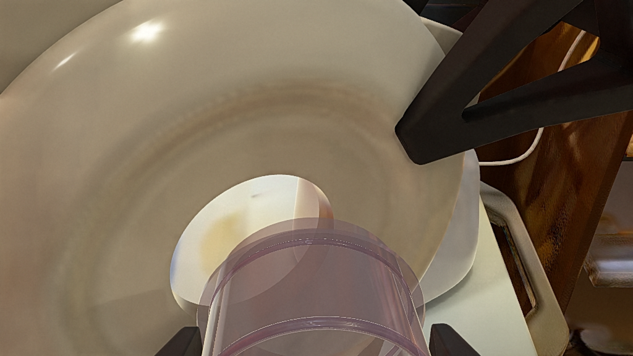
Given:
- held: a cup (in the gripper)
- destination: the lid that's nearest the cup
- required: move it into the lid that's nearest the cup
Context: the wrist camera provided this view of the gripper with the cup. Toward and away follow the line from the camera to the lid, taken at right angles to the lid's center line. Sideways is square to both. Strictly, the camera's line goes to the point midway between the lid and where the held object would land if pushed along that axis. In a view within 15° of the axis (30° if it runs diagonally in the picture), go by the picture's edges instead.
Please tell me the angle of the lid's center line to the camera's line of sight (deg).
48 degrees
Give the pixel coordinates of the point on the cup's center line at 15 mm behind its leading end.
[313, 347]
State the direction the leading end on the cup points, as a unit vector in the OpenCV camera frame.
[-0.06, -0.53, 0.85]
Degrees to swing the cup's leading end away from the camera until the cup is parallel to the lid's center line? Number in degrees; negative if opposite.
-14
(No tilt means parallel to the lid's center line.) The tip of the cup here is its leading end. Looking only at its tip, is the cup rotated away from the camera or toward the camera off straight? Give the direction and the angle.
Away from the camera, 14°
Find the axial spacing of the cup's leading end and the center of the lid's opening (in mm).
17.1 mm
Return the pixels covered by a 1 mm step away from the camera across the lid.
2.8
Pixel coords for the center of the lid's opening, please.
[268, 268]
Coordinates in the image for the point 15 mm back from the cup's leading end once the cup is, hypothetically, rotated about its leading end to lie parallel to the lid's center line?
[348, 340]
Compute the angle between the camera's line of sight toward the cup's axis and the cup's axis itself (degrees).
43 degrees
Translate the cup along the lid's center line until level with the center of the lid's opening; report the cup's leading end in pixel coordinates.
[273, 248]
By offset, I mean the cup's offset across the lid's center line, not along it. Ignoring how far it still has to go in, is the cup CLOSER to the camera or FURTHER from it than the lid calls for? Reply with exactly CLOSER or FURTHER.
CLOSER
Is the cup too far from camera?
No
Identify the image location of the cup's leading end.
[309, 293]
